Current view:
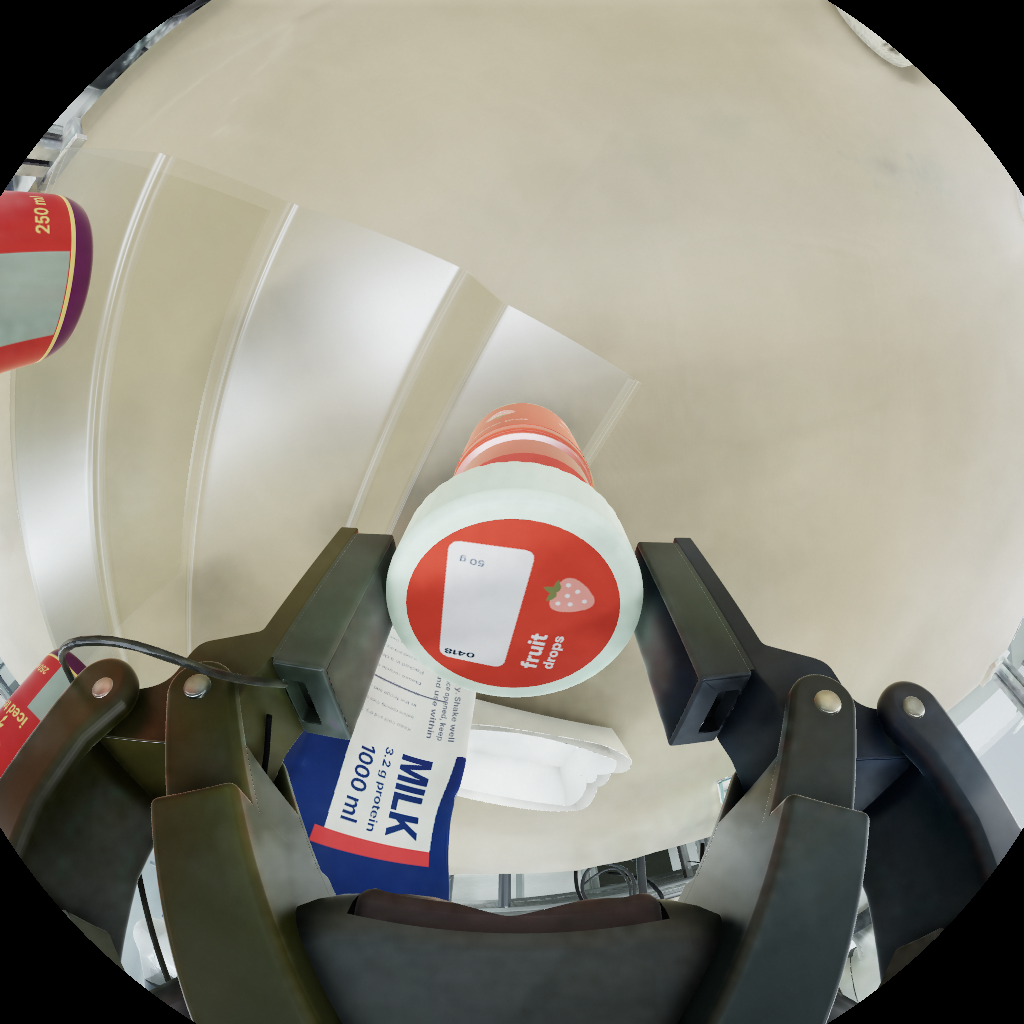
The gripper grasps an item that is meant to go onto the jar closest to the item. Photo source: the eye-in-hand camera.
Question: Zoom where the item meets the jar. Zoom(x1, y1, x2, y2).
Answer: zoom(380, 390, 730, 740)
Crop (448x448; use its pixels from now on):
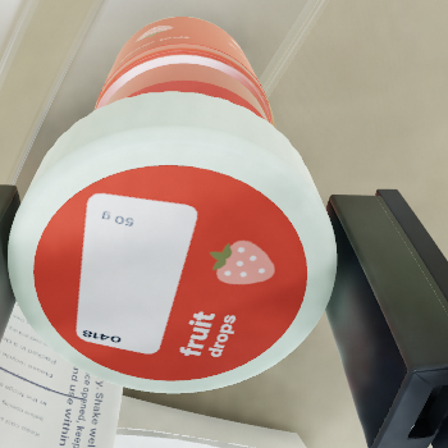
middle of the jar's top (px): (183, 176)
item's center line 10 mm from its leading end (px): (172, 262)
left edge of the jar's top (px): (84, 178)
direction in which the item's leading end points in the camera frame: [0.02, -0.42, 0.91]
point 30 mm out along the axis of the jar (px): (187, 247)
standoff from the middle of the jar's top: 29 mm
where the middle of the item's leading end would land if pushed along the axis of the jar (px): (172, 166)
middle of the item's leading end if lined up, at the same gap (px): (186, 242)
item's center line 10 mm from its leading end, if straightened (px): (173, 262)

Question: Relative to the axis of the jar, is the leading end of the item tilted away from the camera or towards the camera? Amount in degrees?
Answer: 0°

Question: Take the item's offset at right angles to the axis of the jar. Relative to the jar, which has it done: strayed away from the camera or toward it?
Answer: toward

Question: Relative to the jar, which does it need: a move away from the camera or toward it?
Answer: away
